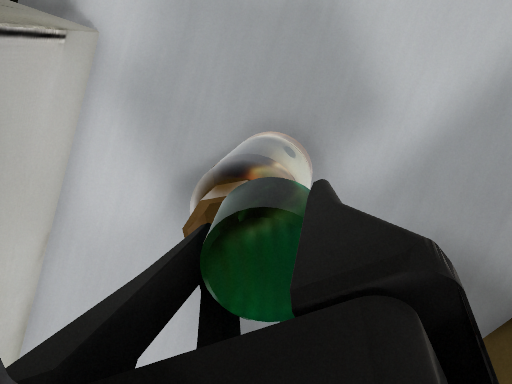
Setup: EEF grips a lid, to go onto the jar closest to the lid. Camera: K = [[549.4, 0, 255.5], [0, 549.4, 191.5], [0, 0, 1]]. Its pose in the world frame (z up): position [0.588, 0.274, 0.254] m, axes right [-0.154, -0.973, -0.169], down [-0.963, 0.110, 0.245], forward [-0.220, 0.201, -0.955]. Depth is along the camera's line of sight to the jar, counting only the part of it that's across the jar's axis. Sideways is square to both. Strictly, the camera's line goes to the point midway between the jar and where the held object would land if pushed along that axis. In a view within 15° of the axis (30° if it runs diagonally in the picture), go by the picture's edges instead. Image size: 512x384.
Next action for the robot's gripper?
Swing the lid's rear end 5 degrees to the left and 4 degrees toward the viewer, pivoting on its leading end. Move the lid 10 mm to the left and 11 mm away from the viewer. Then push it straight on.

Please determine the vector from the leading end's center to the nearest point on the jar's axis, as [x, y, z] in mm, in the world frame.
[-2.7, 14.5, 0.0]

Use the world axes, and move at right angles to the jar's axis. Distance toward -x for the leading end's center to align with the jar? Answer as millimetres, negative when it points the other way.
+3

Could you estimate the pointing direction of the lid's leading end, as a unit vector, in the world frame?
[0.12, 0.03, -0.99]
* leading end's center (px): (273, 230)
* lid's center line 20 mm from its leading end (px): (265, 266)
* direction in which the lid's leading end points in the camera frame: [0.12, -0.35, 0.93]
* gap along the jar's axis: 5 mm
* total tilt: 7 degrees
